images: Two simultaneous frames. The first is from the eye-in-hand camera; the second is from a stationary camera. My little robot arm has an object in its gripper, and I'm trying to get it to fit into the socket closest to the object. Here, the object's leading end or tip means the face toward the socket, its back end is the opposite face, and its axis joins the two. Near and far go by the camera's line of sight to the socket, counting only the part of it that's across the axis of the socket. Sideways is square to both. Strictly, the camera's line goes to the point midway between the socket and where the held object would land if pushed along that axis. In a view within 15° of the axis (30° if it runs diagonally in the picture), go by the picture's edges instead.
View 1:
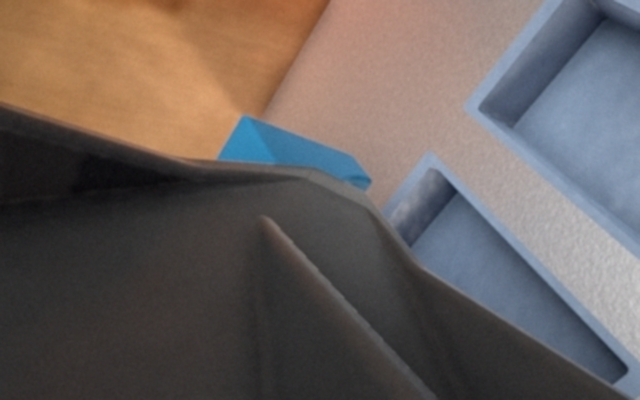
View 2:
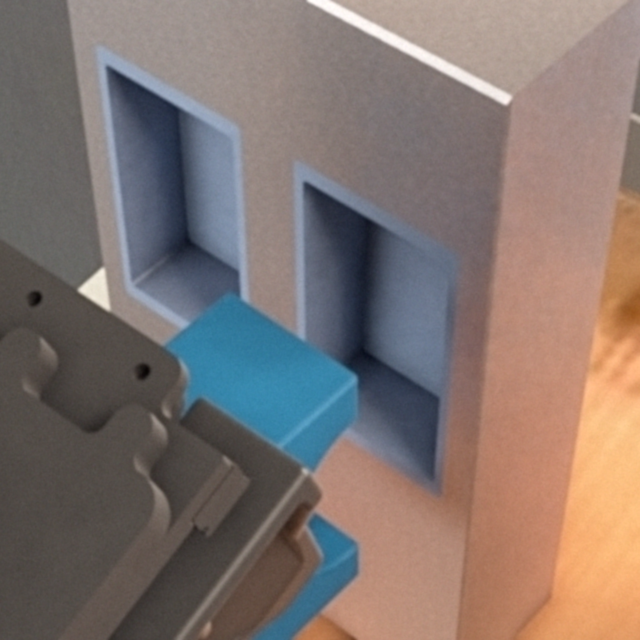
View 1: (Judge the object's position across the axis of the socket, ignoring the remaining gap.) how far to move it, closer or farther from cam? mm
closer, 4.9 mm

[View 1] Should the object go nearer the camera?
Yes

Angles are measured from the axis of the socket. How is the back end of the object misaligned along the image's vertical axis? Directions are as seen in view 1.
Tilted up

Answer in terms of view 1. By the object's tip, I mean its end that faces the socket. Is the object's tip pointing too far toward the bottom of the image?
Yes

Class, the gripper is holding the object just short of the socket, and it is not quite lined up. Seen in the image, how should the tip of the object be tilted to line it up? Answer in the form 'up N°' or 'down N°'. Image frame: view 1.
up 1.9°
